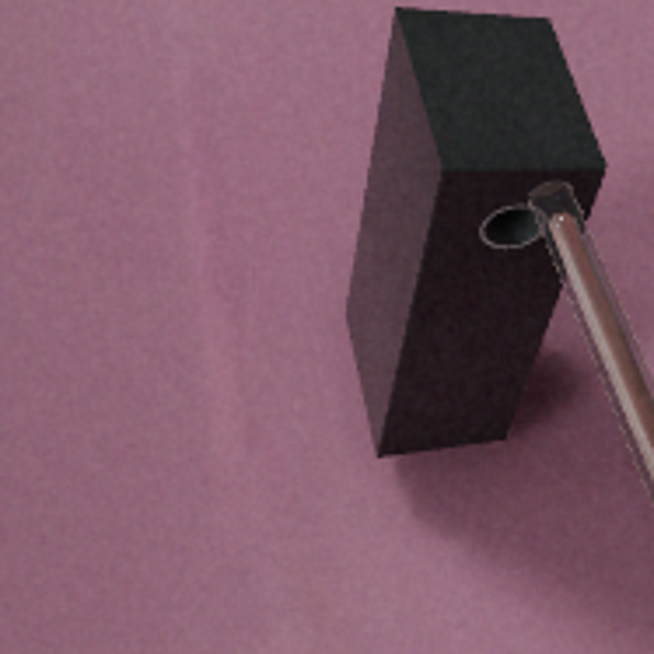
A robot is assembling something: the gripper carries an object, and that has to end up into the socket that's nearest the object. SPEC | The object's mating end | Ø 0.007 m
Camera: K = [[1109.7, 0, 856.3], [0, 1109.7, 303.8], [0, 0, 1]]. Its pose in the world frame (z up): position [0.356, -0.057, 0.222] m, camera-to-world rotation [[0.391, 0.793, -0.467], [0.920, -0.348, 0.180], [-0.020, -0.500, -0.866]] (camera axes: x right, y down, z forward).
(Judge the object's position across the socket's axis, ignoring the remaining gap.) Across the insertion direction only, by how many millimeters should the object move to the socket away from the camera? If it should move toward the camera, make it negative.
+10.0 mm
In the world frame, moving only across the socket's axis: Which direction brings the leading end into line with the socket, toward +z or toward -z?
-z
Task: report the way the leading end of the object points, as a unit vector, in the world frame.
[-0.95, -0.04, 0.30]
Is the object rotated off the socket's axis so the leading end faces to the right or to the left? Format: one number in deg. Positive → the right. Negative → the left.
-4
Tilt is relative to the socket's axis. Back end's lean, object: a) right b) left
a
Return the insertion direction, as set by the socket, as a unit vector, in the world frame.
[-1.00, 0.00, 0.00]
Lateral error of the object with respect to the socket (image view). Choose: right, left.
Right
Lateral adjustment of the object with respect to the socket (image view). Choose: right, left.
Left
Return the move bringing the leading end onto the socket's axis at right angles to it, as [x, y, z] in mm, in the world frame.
[0.0, -7.7, -9.5]
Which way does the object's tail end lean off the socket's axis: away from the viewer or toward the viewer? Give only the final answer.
Away
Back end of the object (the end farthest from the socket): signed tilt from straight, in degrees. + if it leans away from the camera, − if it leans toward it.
17°
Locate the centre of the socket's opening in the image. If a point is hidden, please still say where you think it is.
[514, 227]
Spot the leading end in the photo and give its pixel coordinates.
[547, 188]
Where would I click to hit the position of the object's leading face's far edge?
[549, 196]
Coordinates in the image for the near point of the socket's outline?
[507, 209]
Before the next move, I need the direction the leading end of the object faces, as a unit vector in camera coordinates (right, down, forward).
[-0.42, -0.89, 0.18]
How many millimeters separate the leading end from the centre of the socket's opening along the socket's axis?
2.3 mm
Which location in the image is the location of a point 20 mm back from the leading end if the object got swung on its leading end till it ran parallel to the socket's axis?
[582, 287]
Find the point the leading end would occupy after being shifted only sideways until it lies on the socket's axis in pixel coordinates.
[517, 237]
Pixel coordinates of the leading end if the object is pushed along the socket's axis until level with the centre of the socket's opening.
[544, 178]
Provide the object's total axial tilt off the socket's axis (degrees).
18°
